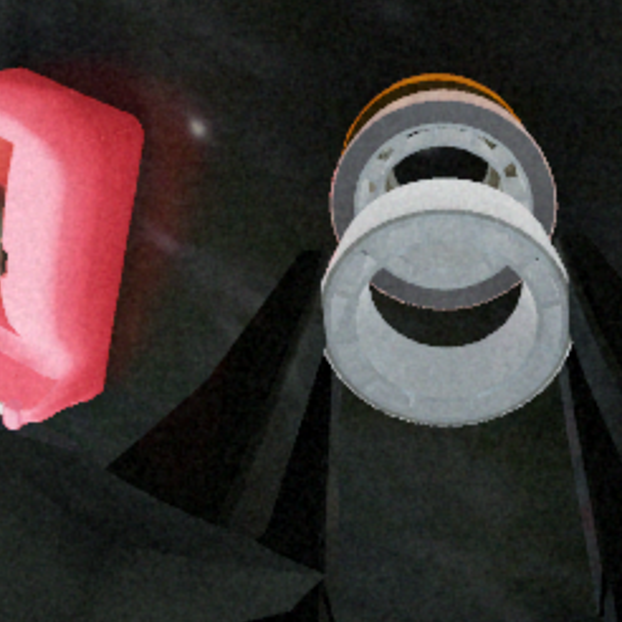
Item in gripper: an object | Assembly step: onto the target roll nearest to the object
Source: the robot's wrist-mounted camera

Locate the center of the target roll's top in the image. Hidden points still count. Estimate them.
(443, 209)

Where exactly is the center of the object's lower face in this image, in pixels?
(445, 282)

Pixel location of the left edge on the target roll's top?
(329, 205)

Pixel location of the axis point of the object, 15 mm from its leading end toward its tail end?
(446, 320)

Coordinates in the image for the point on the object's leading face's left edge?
(334, 278)

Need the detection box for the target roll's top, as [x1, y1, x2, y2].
[330, 98, 557, 310]

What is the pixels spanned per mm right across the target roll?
5.2

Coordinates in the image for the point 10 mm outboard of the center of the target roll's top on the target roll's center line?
(443, 224)

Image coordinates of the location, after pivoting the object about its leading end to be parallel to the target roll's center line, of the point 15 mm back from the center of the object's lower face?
(445, 320)

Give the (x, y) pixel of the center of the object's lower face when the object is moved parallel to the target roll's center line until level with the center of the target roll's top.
(445, 243)

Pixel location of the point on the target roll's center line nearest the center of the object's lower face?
(443, 242)

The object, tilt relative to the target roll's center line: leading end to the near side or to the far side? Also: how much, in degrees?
0 degrees

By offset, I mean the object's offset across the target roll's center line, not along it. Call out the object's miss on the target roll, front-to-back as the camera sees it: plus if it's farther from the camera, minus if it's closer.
+7 mm

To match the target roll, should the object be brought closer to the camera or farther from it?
Closer
